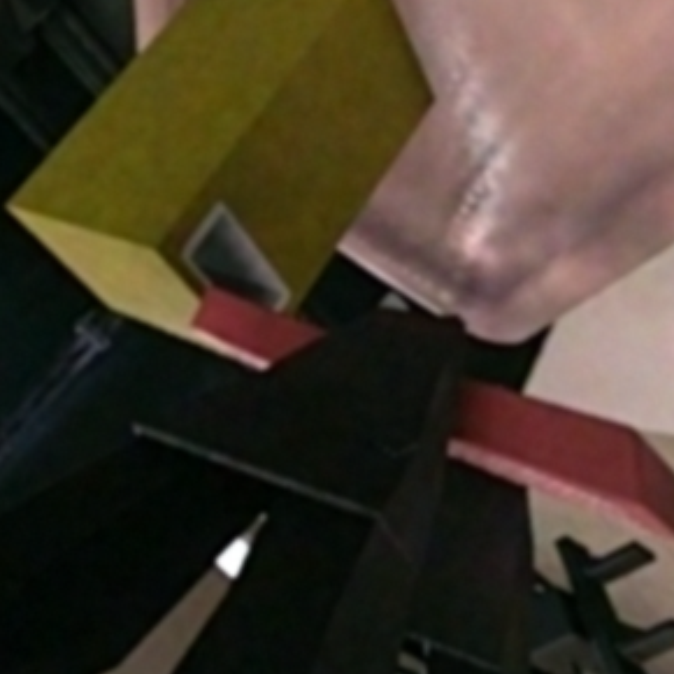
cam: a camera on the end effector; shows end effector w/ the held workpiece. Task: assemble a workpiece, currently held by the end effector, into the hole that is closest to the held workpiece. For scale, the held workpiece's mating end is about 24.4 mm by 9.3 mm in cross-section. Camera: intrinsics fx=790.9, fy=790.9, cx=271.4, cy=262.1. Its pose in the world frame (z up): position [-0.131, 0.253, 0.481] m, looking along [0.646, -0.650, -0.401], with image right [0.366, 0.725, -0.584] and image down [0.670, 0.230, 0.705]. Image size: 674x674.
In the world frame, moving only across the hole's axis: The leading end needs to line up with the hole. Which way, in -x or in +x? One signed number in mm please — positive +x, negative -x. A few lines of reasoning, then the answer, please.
Move down in the image ≈ -10.0 mm, along [0.48, 0.03, 0.88]
Move away from the camera ≈ 4.6 mm, along [0.88, 0.05, -0.48]
x: -10.0 × 0.48 + 4.6 × 0.88 = -0.8 mm
Answer: -0.8

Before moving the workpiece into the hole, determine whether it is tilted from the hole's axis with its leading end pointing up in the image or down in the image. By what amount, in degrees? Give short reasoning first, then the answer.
Leading end at (237, 329)
50 mm back along its center line: (466, 417)
If it were straight, that would be at (469, 415)
The difference has a component of 2.7 px down in the image
At about 6.93 px/mm, that's 2.7 / 6.93 = 0.4 mm
Its tail end leans asin(0.4 / 50) = 0° that way
Answer: 0 degrees

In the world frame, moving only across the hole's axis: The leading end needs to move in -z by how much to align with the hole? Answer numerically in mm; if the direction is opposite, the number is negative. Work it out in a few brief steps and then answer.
Move down in the image ≈ -10.0 mm, along [0.48, 0.03, 0.88]
Move away from the camera ≈ 4.6 mm, along [0.88, 0.05, -0.48]
z: -10.0 × 0.88 + 4.6 × -0.48 = -11.0 mm
Answer: 11.0

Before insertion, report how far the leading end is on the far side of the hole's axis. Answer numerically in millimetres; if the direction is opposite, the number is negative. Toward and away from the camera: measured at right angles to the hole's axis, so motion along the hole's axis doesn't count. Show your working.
Leading end at (237, 329), hole at (239, 275)
Gap along the axis ≈ 8.7 mm
Pushed straight in, it lands at (207, 318)
Its miss has a component of 16.5 px towards the camera
Scale that way ≈ 3.61 px/mm
Offset = 16.5 / 3.61 = 4.6 mm
Answer: -4.6

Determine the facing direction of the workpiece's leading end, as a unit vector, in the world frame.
[0.06, -1.00, -0.01]

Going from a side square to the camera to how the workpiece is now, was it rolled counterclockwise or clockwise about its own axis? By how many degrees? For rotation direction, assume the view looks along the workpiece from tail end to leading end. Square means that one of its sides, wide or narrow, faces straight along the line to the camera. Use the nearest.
7 degrees clockwise

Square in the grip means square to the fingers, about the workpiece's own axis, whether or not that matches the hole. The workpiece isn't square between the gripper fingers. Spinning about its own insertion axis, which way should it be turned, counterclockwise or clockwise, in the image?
clockwise

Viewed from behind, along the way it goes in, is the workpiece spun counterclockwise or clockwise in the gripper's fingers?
counterclockwise

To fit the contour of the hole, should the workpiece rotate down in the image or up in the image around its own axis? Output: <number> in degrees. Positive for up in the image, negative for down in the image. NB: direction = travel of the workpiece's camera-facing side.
13

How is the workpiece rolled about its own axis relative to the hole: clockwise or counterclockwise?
counterclockwise

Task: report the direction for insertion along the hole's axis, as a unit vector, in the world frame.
[0.06, -1.00, 0.00]

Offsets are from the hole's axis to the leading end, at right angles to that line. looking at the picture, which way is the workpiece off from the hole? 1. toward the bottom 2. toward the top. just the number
1

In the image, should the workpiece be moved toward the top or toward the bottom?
Top

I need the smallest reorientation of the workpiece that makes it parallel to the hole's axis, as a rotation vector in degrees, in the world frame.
[-1, 0, 0]
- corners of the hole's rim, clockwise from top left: (222, 211), (285, 292), (255, 335), (187, 257)
